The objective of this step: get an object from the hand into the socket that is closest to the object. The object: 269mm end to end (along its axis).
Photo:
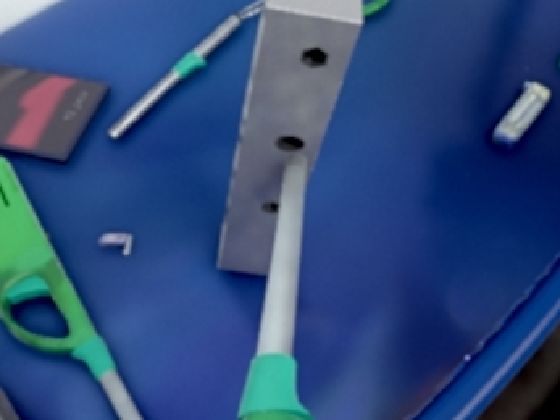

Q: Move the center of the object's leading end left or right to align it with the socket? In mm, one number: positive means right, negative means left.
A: -3
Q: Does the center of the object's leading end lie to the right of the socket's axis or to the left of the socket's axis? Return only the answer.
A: Right
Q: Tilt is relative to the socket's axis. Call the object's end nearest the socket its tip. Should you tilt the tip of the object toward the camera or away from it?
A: toward
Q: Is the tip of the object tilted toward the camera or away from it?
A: away
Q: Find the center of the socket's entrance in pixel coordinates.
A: (290, 143)
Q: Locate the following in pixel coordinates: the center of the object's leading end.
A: (296, 159)
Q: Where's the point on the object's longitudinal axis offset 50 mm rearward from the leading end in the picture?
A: (292, 234)
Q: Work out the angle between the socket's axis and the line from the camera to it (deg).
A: 52 degrees
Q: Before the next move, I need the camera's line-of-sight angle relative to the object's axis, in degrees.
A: 29 degrees
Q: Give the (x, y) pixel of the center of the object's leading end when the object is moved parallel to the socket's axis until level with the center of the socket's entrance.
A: (297, 147)
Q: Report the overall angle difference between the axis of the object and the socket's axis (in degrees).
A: 24 degrees
